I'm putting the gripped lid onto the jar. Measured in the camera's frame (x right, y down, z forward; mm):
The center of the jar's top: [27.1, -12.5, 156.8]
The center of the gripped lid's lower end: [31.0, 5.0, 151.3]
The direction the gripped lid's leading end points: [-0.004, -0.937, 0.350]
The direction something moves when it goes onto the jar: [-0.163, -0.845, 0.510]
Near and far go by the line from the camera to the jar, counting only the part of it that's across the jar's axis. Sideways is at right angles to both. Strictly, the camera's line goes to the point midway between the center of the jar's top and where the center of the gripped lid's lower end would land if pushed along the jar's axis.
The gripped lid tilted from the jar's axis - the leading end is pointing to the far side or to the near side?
Near side
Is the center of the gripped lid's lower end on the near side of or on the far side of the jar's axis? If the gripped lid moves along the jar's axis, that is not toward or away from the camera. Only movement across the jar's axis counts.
Far side
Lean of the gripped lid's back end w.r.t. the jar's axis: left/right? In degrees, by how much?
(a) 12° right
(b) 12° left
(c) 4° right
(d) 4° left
b
